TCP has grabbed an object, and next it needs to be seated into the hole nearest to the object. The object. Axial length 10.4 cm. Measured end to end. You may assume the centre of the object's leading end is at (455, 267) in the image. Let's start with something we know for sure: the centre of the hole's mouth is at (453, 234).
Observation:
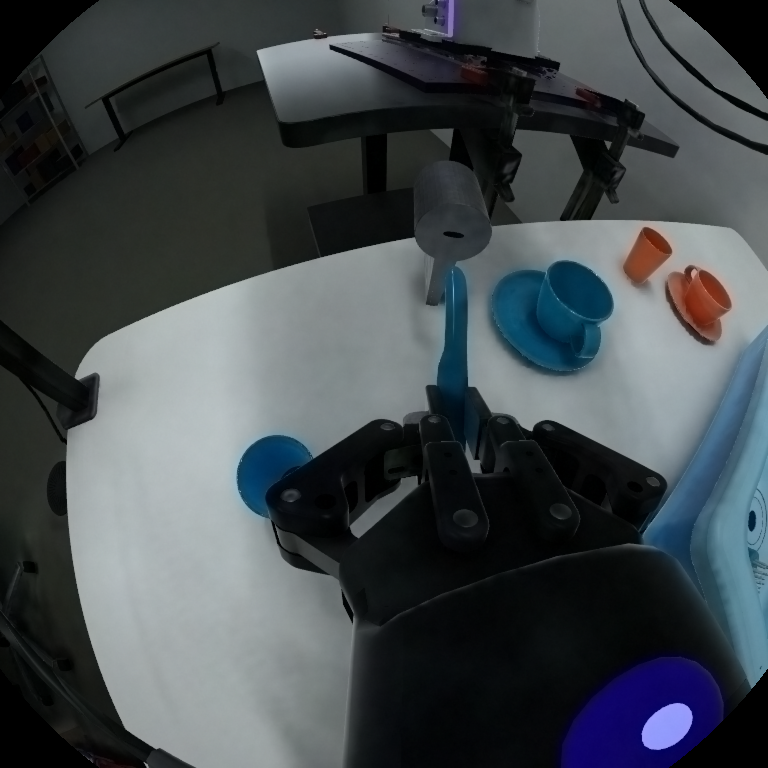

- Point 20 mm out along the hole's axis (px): (456, 256)
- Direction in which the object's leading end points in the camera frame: [0.04, -1.00, 0.03]
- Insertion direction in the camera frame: [0.05, -0.91, 0.41]
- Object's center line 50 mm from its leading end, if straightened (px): (463, 345)
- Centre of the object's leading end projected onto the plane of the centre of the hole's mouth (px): (450, 228)

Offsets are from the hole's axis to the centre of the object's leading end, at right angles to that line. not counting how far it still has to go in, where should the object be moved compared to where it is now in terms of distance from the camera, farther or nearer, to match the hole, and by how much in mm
farther, 5.1 mm

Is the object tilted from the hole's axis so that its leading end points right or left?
Right

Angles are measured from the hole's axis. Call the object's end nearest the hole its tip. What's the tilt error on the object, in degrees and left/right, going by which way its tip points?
5° right

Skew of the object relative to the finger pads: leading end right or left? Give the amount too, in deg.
Right, 1°

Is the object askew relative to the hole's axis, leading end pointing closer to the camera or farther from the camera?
Closer

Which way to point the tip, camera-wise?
Away from the camera.
